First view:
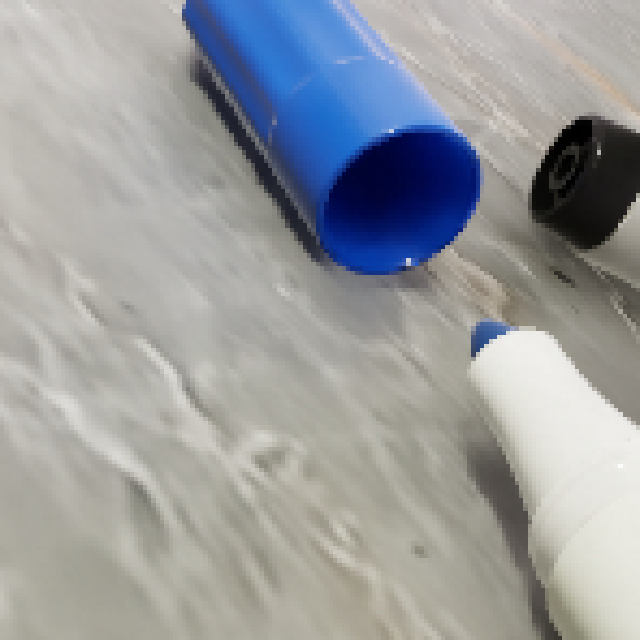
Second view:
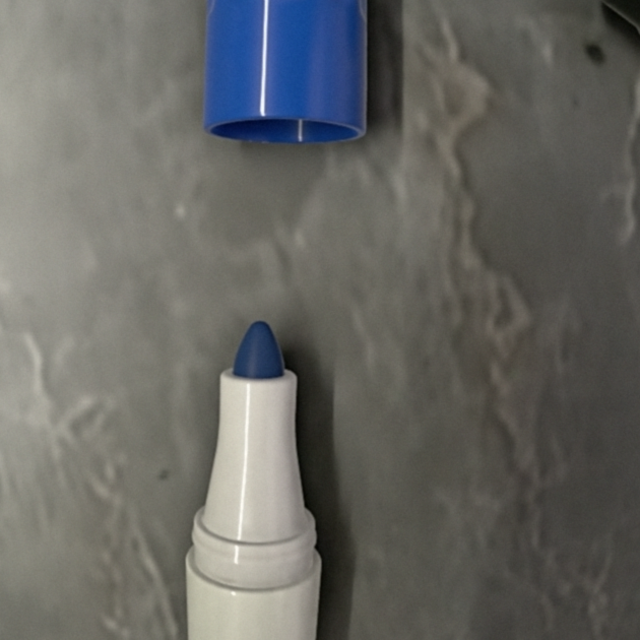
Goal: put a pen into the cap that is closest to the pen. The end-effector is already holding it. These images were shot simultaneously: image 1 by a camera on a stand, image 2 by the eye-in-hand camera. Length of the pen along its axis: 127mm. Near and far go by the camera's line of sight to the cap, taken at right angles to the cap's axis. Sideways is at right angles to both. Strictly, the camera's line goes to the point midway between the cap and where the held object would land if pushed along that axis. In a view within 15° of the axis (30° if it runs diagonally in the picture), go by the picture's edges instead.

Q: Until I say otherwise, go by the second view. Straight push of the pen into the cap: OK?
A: Yes. It's lined up and straight, so slide it straight in.
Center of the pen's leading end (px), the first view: (480, 325)
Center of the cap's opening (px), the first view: (401, 202)
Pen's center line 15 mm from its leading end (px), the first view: (580, 465)
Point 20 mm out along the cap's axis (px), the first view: (517, 360)
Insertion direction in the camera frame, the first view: [-0.37, -0.52, 0.77]
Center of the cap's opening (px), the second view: (284, 132)
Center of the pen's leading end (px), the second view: (260, 320)
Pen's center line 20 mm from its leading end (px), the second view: (254, 524)
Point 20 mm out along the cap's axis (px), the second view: (279, 354)
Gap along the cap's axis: 17 mm
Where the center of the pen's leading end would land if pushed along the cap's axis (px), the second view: (263, 131)
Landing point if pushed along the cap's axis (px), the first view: (384, 194)

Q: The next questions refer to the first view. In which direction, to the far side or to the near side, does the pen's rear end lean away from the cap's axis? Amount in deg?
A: 1° to the near side

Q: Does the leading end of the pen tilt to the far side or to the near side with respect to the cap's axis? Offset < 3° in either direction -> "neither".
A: neither
